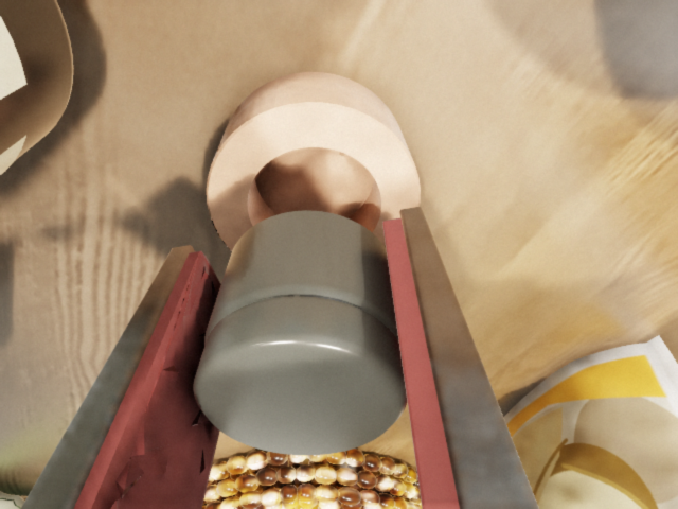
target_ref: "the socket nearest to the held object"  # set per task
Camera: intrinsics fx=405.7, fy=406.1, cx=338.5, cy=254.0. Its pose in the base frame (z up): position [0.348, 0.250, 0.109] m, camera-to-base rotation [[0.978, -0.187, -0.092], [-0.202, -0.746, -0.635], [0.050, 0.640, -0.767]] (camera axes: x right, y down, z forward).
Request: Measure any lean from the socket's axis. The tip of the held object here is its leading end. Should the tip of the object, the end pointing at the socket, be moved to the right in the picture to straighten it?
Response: No
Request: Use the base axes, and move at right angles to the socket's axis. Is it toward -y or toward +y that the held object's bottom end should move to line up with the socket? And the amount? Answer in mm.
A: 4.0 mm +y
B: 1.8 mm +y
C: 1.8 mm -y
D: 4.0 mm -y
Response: D
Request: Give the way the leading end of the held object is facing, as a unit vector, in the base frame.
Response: [0.05, -0.02, -1.00]
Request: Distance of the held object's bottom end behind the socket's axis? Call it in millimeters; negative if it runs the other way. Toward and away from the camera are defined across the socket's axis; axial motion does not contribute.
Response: -3.9
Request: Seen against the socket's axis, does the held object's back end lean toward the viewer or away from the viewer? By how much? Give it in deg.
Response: 0°
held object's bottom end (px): (311, 279)
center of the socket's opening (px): (315, 209)
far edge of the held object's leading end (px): (311, 332)
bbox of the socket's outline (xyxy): [247, 147, 381, 260]
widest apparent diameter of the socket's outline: 134 px
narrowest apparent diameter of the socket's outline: 112 px
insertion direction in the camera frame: [-0.05, -0.64, 0.77]
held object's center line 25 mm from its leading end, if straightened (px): (311, 398)
